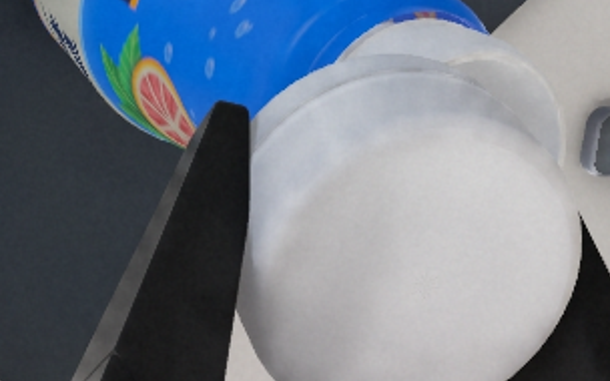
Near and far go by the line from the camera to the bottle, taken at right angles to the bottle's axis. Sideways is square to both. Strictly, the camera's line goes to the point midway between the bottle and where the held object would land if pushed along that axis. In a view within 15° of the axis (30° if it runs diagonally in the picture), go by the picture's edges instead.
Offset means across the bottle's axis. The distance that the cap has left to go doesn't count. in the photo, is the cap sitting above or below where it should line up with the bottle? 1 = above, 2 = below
2
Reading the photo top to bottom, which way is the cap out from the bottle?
Toward the bottom
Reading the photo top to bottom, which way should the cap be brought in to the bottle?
Toward the top
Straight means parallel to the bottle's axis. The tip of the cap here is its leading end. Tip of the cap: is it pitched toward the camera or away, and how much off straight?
Away, 3°
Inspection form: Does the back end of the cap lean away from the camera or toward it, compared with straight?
The back end leans 3° toward the camera.
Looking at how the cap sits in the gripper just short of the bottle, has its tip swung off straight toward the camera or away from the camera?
Its tip has swung 3° away from the camera.
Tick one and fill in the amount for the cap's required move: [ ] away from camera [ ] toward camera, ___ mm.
Away from camera, 14.9 mm
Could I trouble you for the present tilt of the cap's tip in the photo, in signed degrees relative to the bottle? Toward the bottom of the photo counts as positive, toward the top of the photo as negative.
-10°
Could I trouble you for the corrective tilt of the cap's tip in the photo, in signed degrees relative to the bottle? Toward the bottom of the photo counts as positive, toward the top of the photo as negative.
+10°
